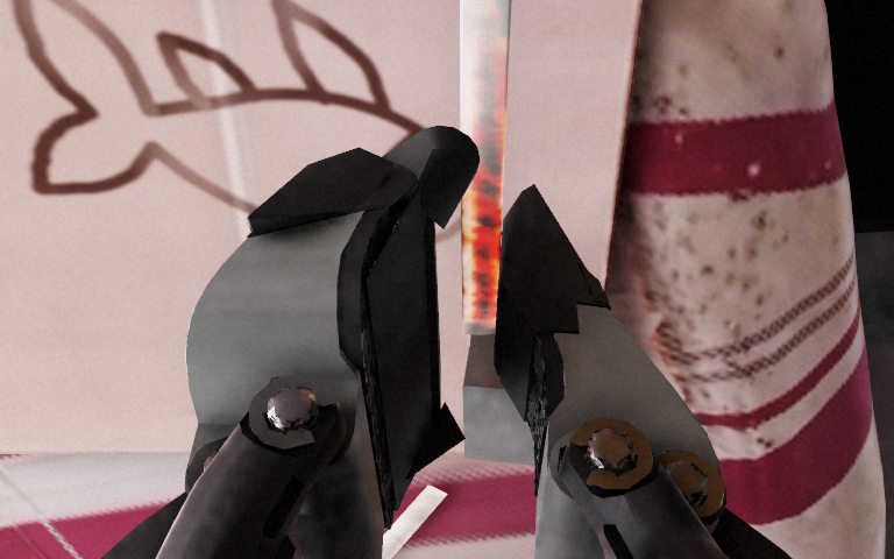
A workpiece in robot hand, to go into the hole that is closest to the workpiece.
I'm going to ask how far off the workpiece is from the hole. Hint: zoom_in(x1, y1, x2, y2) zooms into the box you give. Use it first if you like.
zoom_in(390, 220, 590, 420)
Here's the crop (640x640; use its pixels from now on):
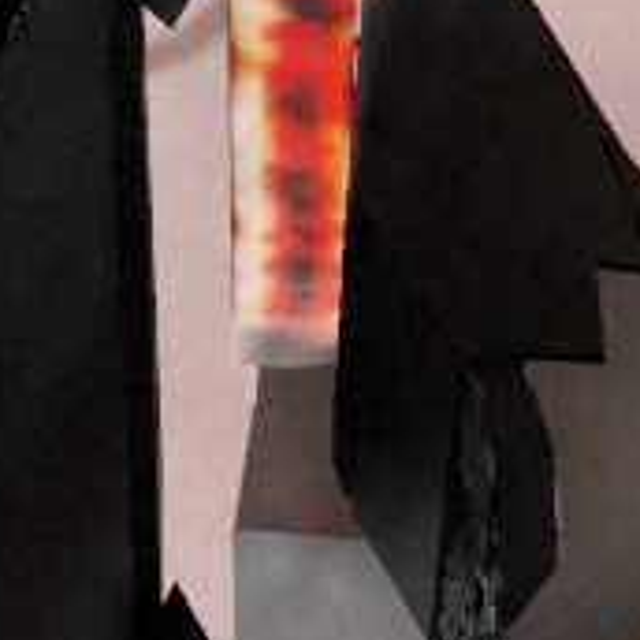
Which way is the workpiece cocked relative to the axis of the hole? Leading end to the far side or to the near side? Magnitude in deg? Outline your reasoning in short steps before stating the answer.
Leading end at x=288, y=361
20 mm back along its center line: x=291, y=112
If it were straight, that would be at x=288, y=114
The difference has a component of 2.8 px to the far side
At about 13.43 px/mm, that's 2.8 / 13.43 = 0.2 mm
Its rear end leans asin(0.2 / 20) = 1° that way, so its leading end points to the near side
Answer: near side, 1°
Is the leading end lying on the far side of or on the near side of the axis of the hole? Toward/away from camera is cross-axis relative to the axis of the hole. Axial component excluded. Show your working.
Leading end at x=288, y=361, hole at x=407, y=423
Gap along the axis ≈ 7.6 mm
Pushed straight in, it lands at x=288, y=442
Its miss has a component of 22.7 px to the near side
Scale that way ≈ 13.08 px/mm
Offset = 22.7 / 13.08 = 1.7 mm
Answer: near side
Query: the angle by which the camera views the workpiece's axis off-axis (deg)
40°
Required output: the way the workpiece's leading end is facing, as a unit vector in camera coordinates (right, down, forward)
[0.02, 0.70, 0.71]
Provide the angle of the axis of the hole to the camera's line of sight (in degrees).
39°
